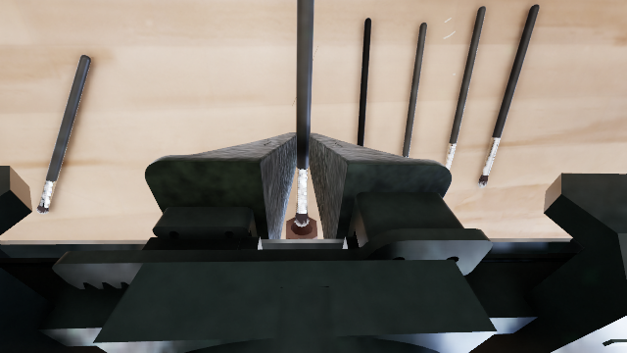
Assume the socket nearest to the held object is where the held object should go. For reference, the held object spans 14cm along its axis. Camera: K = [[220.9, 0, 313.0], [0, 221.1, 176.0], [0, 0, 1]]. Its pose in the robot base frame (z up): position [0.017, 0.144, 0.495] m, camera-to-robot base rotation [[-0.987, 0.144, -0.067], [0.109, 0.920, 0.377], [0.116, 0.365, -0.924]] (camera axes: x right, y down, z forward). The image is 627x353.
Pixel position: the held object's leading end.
(301, 226)
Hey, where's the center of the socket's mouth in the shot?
(301, 228)
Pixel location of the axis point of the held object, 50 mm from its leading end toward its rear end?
(302, 170)
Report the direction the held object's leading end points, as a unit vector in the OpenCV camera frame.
[-0.04, 0.81, 0.59]
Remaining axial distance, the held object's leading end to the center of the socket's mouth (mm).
2.0 mm
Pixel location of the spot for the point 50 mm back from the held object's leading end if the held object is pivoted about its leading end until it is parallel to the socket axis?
(302, 179)
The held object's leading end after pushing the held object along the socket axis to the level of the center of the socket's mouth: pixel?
(301, 227)
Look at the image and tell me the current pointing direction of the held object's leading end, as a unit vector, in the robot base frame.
[0.12, 0.96, -0.25]
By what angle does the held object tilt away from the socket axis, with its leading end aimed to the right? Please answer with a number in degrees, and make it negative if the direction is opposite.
-0.3
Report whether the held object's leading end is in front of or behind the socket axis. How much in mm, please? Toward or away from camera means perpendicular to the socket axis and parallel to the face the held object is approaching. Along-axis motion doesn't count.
Behind, 0.6 mm
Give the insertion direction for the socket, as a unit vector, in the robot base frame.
[0.09, 0.91, -0.41]
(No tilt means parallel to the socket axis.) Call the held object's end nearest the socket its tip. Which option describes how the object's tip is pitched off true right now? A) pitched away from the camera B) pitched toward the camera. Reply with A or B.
B
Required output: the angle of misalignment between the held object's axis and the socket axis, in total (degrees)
9.6°
